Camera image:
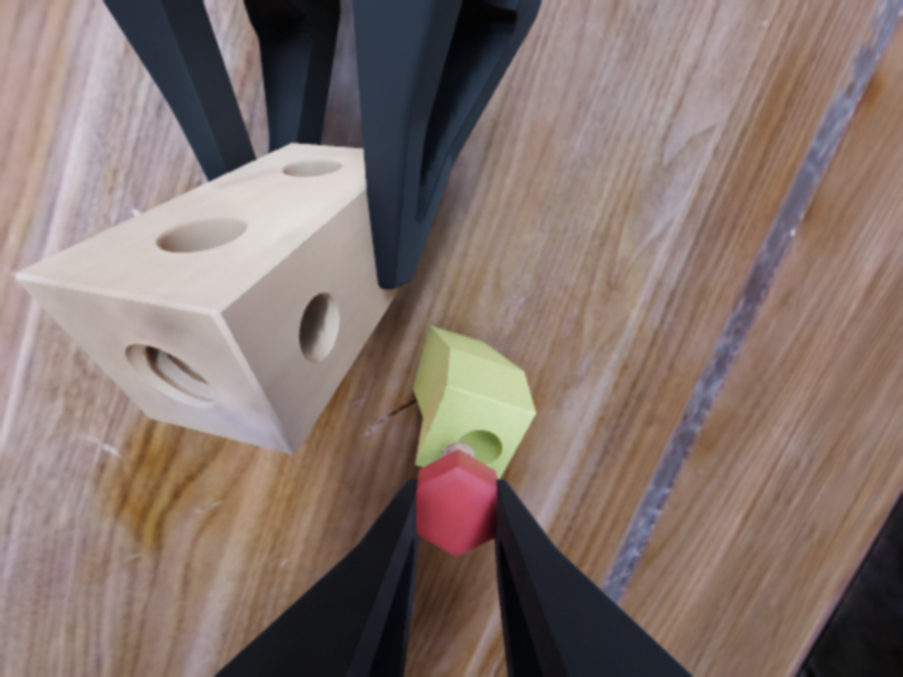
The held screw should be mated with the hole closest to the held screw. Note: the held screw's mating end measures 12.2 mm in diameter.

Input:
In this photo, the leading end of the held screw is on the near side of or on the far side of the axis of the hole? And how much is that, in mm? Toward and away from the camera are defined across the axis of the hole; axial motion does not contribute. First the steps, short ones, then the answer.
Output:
Leading end at (458, 457), hole at (479, 448)
Gap along the axis ≈ 4.4 mm
Pushed straight in, it lands at (458, 448)
Its miss has a component of 0.4 px to the far side
Scale that way ≈ 2.12 px/mm
Offset = 0.4 / 2.12 = 0.2 mm
Final answer: Far side, 0.2 mm
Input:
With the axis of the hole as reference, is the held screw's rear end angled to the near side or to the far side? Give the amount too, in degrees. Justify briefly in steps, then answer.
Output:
Leading end at (458, 457)
30 mm back along its center line: (457, 505)
If it were straight, that would be at (456, 534)
The difference has a component of 23.4 px to the near side
At about 2.5 px/mm, that's 23.4 / 2.5 = 9.4 mm
Its rear end leans asin(9.4 / 30) = 18° that way, so its leading end points to the far side
Final answer: Near side, 18 degrees
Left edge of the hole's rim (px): (456, 448)
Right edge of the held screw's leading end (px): (475, 457)
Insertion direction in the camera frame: [0.04, -0.42, 0.91]
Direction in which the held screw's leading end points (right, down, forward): [0.03, -0.12, 0.99]
